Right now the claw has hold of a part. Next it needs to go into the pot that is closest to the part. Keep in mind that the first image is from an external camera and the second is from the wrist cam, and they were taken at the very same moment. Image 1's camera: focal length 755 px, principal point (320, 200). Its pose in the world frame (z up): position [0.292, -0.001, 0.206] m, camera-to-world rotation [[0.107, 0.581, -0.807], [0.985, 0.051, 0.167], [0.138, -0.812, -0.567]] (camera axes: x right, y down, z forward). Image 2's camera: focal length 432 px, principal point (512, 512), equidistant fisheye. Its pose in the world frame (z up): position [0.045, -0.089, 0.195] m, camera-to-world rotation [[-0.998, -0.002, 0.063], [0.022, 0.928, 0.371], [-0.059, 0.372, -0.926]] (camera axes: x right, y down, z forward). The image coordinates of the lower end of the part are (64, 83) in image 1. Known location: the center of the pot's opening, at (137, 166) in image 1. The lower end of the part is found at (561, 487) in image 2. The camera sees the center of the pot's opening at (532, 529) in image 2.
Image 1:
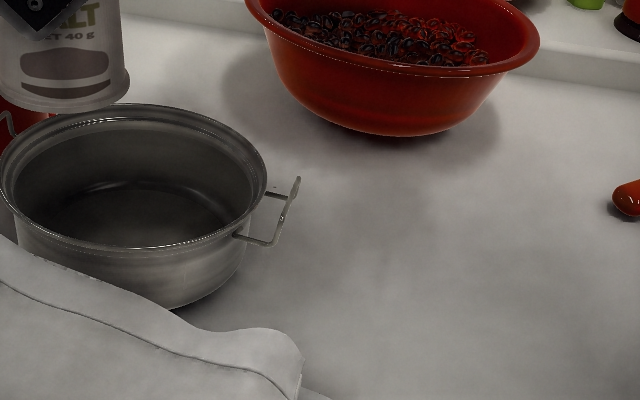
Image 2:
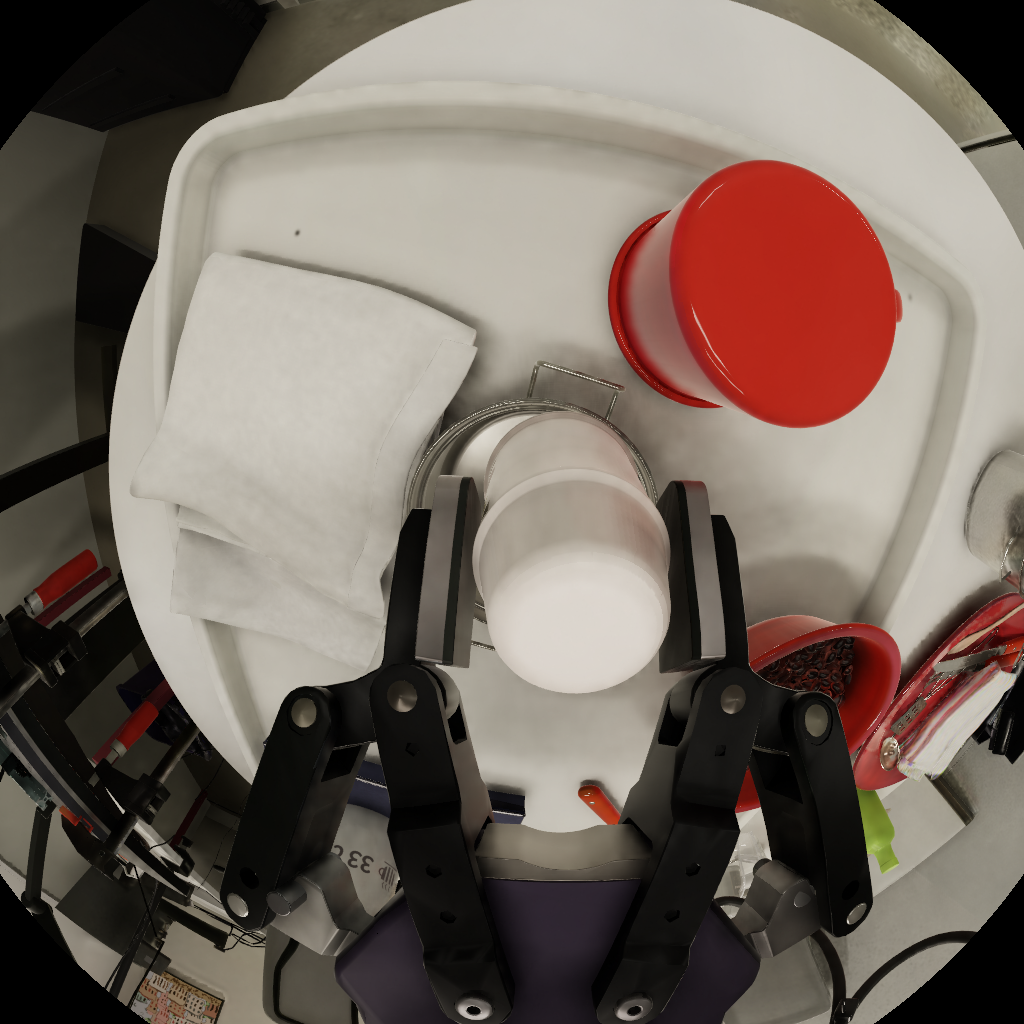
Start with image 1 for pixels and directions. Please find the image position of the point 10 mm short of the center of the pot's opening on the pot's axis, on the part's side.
(137, 143)
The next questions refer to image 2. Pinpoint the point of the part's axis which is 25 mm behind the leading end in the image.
(566, 519)
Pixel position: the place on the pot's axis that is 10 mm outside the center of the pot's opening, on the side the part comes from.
(532, 541)
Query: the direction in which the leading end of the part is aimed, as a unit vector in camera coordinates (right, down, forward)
[0.06, -0.36, 0.93]
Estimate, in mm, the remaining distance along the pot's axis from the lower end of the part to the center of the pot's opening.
28 mm
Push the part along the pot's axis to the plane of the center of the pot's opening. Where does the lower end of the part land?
(557, 462)
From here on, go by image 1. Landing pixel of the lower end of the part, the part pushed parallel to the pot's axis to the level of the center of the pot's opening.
(68, 149)
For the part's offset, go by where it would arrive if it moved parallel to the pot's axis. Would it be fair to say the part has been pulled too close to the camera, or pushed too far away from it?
pushed
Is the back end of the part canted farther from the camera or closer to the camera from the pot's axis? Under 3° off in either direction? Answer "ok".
ok
